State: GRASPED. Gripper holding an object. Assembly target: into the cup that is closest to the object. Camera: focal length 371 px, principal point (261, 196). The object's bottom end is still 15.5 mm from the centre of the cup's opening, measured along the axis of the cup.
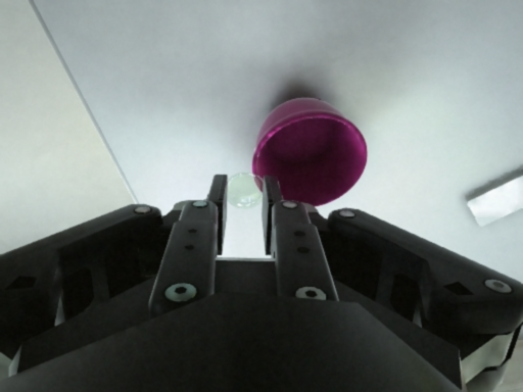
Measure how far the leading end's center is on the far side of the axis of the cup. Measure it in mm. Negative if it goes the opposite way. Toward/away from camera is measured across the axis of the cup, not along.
-8
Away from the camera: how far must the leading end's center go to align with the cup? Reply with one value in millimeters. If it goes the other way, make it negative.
+8
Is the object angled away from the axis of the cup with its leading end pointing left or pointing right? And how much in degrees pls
2° right
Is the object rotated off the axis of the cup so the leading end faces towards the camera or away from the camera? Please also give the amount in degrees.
6° away
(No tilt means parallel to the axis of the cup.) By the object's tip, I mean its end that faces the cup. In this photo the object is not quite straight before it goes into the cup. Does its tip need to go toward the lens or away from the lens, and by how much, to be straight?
Toward the lens, 6°
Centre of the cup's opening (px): (310, 166)
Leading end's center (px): (244, 187)
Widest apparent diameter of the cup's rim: 110 px
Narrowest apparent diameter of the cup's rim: 85 px
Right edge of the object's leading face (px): (264, 183)
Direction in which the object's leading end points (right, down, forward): [-0.03, -0.58, 0.81]
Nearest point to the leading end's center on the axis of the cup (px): (316, 185)
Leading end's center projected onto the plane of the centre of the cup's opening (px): (243, 167)
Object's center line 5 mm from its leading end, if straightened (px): (245, 194)
